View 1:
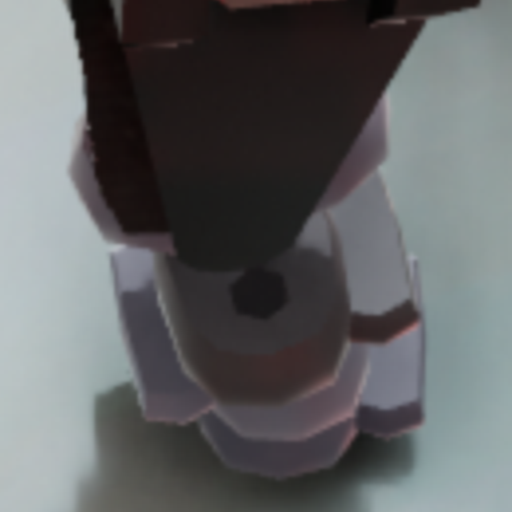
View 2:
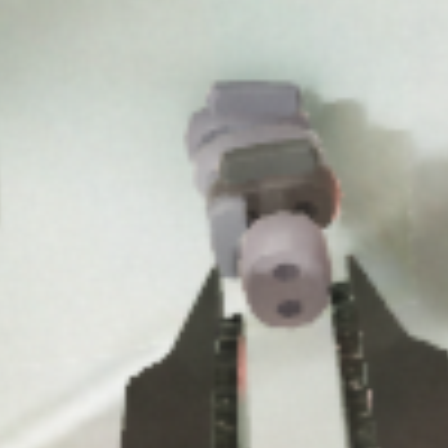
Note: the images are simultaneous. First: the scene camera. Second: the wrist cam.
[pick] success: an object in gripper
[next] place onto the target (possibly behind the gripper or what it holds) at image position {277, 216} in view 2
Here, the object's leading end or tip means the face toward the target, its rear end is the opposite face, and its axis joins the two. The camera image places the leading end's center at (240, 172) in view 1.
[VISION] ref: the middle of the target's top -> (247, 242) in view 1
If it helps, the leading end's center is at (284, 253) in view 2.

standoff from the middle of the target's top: 0.009 m

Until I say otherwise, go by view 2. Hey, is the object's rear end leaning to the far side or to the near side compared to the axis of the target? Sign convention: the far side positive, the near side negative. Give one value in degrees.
8.1

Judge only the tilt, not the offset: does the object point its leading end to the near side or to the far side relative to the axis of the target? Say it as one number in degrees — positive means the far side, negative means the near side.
-8.1
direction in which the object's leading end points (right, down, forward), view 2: [-0.08, -0.66, 0.74]

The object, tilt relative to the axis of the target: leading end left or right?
right
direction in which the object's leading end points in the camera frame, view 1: [0.26, 0.53, 0.81]
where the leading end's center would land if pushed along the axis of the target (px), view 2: (276, 216)

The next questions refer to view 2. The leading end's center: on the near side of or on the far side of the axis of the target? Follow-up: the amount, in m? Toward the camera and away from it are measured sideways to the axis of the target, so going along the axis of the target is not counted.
0.000 m
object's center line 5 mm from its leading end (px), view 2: (286, 279)
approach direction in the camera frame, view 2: [-0.17, -0.53, 0.83]
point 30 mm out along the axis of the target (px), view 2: (309, 352)
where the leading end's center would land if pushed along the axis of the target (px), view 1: (246, 240)
